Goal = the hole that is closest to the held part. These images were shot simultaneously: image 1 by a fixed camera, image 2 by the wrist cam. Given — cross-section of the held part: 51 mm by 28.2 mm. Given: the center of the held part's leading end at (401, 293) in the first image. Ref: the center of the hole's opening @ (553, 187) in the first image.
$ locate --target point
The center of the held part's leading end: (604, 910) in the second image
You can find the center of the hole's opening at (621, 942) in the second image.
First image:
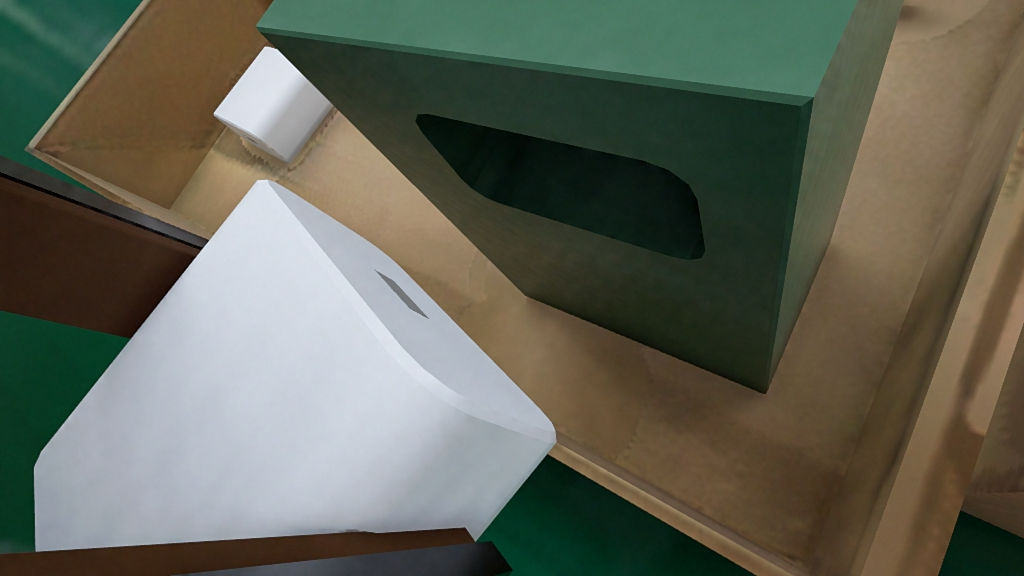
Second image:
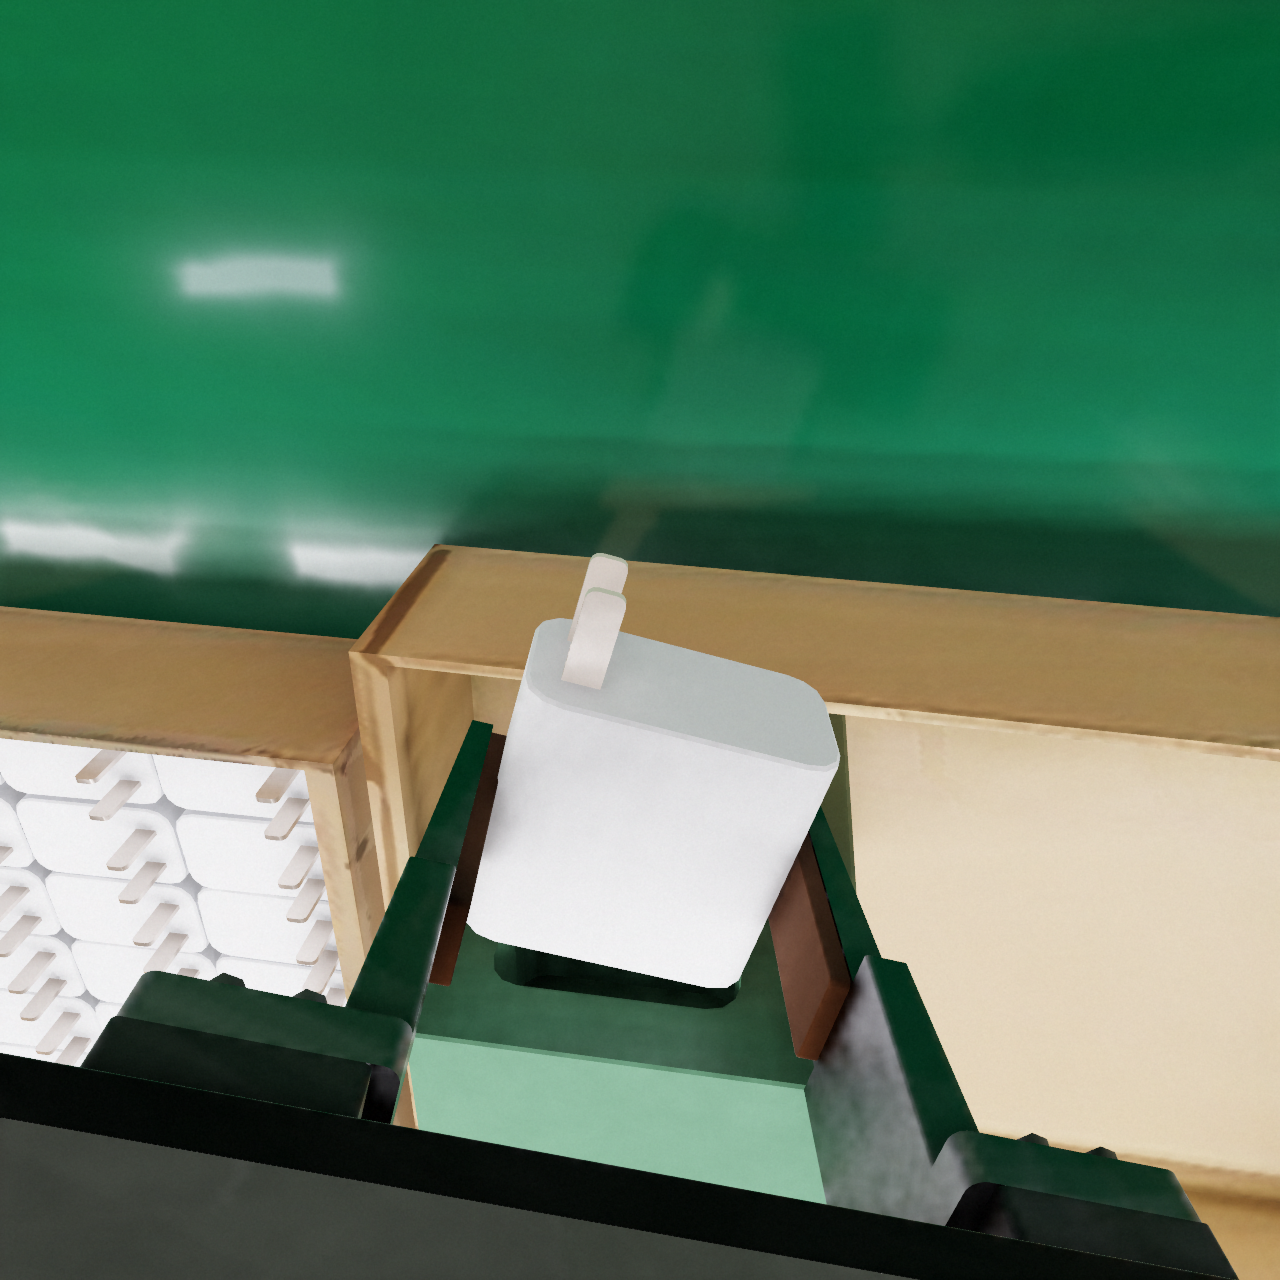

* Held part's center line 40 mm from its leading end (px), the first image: (209, 531)
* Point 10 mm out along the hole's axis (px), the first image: (526, 236)
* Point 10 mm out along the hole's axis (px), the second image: (621, 908)
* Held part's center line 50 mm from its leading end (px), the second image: (686, 685)
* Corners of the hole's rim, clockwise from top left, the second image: (519, 881), (746, 907), (738, 1013), (485, 981)
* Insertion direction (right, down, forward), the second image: [-0.02, 0.87, 0.50]
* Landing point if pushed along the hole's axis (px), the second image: (604, 1019)
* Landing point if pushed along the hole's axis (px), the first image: (507, 109)
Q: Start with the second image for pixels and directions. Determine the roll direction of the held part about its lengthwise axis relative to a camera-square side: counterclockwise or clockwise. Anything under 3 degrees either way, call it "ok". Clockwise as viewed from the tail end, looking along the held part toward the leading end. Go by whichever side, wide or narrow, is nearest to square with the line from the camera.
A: Counterclockwise
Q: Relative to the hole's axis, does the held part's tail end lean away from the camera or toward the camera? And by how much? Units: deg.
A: Away, 1 degree
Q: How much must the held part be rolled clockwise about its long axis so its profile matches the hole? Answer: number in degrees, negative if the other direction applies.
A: 7
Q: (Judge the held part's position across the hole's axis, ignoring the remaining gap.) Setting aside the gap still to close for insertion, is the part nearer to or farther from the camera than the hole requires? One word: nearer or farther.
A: nearer
